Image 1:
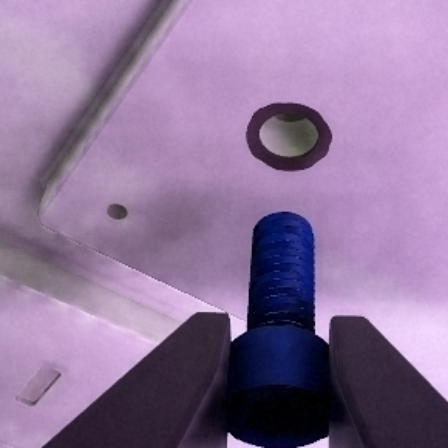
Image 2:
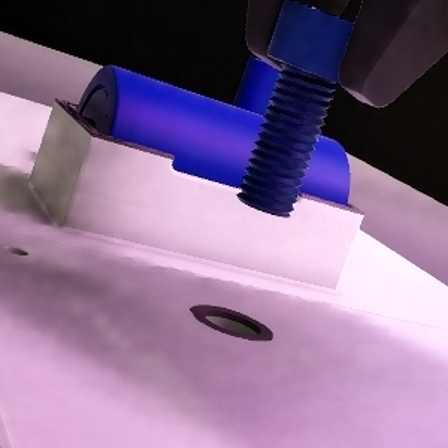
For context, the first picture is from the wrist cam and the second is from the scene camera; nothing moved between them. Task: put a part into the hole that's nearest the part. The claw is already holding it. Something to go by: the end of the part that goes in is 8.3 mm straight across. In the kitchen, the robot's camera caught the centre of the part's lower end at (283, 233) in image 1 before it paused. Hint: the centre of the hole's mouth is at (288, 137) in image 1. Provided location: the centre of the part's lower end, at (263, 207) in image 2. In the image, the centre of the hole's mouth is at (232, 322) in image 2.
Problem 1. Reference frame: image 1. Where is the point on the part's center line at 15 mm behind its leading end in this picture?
(280, 322)
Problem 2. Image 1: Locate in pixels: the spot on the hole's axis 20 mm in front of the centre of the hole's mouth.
(284, 230)
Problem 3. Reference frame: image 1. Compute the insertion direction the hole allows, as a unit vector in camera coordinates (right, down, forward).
[0.03, -0.63, 0.77]
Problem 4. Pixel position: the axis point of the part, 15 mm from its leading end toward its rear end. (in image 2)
(298, 106)
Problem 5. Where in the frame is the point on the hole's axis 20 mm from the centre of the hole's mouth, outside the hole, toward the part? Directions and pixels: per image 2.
(278, 194)
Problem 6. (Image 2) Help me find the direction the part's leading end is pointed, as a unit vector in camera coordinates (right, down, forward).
[-0.35, 0.92, 0.16]
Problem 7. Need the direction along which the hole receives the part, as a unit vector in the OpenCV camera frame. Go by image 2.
[-0.35, 0.93, 0.13]
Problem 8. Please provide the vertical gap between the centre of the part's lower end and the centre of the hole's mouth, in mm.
17.9 mm
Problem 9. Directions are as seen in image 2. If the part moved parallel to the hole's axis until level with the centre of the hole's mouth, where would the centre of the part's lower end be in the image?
(221, 323)
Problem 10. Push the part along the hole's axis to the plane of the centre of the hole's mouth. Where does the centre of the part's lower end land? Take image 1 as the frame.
(287, 151)
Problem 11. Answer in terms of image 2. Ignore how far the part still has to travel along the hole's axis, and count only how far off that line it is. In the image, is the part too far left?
Yes
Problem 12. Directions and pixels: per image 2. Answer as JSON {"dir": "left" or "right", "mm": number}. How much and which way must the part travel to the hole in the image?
{"dir": "right", "mm": 1.4}
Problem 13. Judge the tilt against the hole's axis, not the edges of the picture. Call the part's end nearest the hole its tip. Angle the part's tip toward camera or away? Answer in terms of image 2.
toward
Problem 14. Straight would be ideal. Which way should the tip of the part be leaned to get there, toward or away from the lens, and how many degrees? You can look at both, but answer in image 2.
Toward the lens, 2°
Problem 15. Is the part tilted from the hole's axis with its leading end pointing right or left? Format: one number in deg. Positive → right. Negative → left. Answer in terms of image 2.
0
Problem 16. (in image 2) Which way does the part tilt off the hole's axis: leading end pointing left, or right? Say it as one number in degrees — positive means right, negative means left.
0
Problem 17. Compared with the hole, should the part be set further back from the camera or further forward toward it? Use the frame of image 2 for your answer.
Further back
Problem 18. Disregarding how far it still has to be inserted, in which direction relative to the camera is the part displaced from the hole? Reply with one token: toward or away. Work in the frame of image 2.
toward
